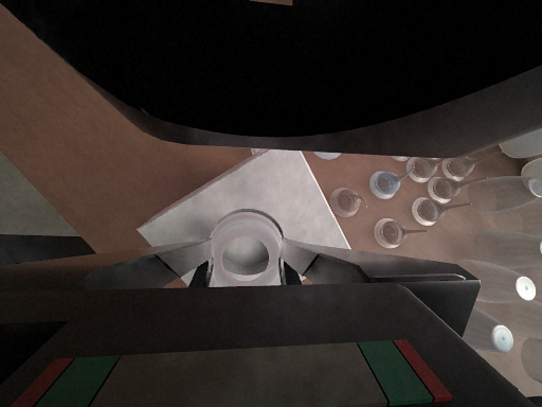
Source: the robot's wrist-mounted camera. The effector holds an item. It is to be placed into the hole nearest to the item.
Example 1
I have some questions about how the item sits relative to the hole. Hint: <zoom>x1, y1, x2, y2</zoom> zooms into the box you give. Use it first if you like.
<zoom>150, 160, 290, 300</zoom>
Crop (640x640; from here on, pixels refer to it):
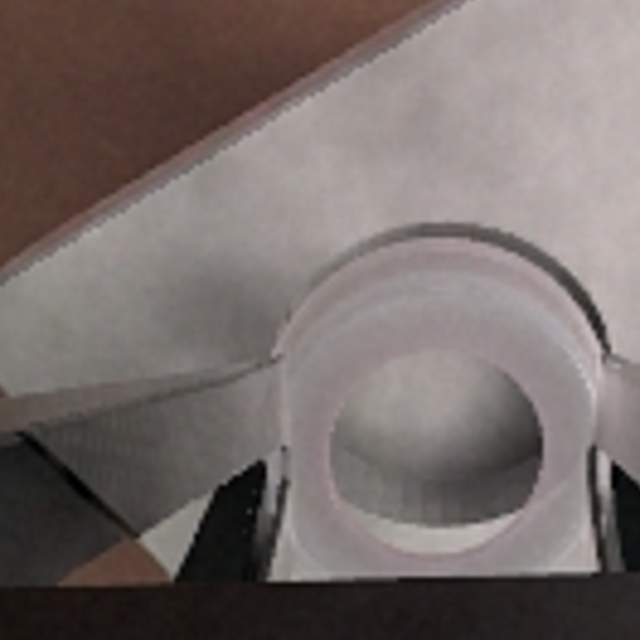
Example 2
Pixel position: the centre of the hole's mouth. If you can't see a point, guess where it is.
(445, 383)
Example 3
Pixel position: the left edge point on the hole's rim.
(270, 374)
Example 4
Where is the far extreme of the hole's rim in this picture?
(434, 527)
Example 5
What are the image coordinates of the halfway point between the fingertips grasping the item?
(439, 409)
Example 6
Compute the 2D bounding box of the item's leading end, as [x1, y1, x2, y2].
[267, 237, 608, 568]
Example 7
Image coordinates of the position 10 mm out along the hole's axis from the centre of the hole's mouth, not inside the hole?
(442, 421)
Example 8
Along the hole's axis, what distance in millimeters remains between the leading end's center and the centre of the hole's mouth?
6 mm
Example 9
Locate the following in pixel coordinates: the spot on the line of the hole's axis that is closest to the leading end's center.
(443, 405)
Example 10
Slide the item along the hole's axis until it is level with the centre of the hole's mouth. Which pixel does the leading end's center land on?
(442, 383)
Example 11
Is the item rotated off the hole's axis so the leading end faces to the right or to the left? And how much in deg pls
0°
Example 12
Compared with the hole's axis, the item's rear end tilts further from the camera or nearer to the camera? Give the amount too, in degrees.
13° nearer
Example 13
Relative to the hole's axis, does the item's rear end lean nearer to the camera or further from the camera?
nearer
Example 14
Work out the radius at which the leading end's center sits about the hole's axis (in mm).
0
